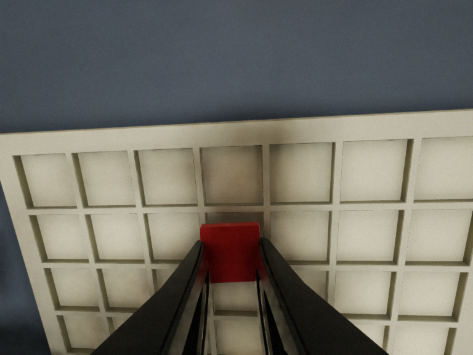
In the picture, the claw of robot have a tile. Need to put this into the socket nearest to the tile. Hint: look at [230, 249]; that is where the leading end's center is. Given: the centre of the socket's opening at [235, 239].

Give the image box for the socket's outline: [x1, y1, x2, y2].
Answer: [205, 212, 264, 264]
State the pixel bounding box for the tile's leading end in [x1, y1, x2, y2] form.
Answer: [201, 221, 259, 277]
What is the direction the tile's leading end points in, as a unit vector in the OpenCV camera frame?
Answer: [-0.03, -0.12, 0.99]
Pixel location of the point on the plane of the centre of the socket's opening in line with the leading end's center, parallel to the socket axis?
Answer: [231, 243]
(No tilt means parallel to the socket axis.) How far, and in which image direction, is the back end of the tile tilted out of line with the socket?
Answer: 6° to the right
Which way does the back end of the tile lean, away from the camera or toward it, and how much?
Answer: Toward the camera, 7 degrees.
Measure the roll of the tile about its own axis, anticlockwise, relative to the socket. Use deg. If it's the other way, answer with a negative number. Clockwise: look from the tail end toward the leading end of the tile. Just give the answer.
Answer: -1
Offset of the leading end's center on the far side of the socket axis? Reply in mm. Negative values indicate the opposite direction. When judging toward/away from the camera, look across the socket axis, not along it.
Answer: 3
